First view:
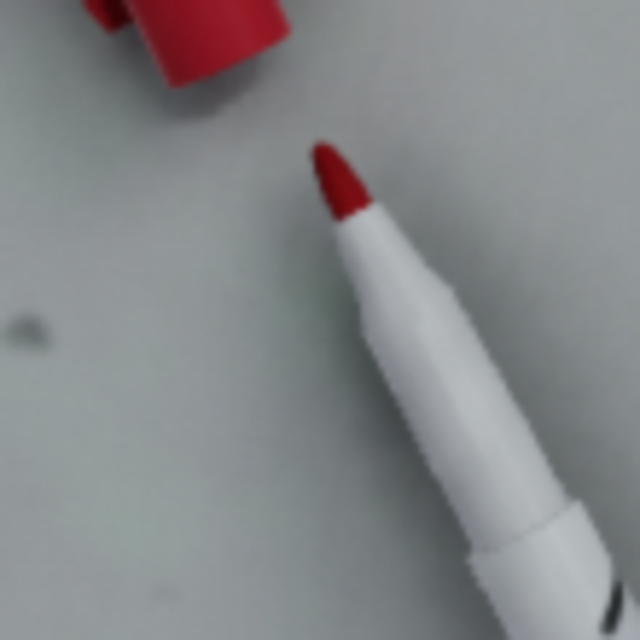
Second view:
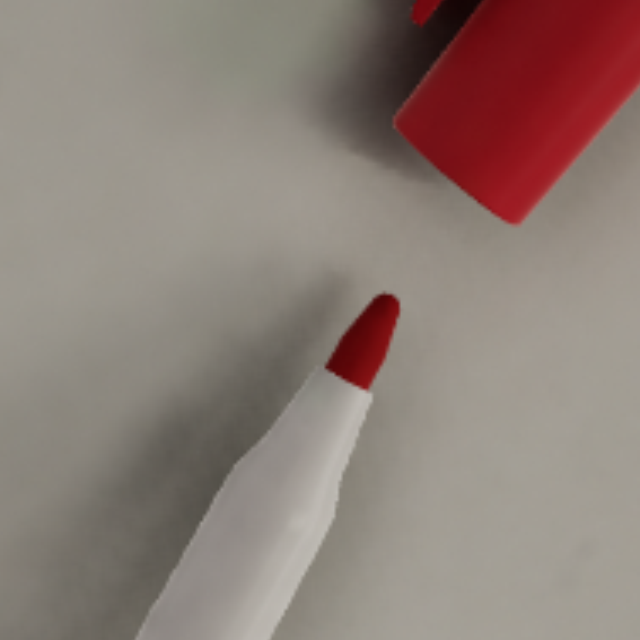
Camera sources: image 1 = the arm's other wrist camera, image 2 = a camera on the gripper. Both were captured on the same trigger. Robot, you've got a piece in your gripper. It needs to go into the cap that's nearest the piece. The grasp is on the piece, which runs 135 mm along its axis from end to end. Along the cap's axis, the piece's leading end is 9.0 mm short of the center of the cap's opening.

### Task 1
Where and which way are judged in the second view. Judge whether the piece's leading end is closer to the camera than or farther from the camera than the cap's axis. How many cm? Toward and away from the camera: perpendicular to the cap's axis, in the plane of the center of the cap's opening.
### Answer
farther, 0.31 cm
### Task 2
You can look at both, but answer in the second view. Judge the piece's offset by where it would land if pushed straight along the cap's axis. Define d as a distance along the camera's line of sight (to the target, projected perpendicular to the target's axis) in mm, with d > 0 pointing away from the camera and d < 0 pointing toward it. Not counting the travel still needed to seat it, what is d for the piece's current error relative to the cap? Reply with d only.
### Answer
3.1
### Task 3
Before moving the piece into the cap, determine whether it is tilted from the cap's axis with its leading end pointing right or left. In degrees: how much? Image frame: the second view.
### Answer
left, 11°
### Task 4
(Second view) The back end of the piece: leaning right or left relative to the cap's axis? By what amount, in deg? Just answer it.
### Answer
right, 11°
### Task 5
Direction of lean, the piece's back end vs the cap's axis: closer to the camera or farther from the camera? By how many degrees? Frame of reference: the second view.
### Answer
closer, 8°
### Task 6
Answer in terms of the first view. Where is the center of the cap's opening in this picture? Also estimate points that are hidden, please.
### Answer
(231, 61)
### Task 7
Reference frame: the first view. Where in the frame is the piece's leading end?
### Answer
(317, 143)
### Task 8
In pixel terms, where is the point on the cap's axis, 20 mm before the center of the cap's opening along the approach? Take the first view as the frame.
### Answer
(336, 283)
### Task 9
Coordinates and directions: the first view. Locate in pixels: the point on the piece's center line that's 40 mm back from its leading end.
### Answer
(551, 580)
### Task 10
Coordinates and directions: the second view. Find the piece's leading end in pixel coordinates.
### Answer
(393, 294)
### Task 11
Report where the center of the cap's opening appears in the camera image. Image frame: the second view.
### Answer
(454, 175)
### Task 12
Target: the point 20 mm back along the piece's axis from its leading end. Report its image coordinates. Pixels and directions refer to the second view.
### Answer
(254, 546)
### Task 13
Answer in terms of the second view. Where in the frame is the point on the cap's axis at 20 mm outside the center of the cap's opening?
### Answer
(266, 405)
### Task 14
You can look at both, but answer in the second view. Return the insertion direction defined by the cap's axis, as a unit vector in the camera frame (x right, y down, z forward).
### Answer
[0.62, -0.73, -0.28]
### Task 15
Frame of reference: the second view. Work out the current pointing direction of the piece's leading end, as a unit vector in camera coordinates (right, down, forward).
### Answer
[0.48, -0.86, -0.16]
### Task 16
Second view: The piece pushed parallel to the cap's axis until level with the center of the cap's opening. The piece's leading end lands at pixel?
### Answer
(478, 190)
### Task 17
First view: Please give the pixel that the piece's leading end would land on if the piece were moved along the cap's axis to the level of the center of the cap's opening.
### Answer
(269, 42)
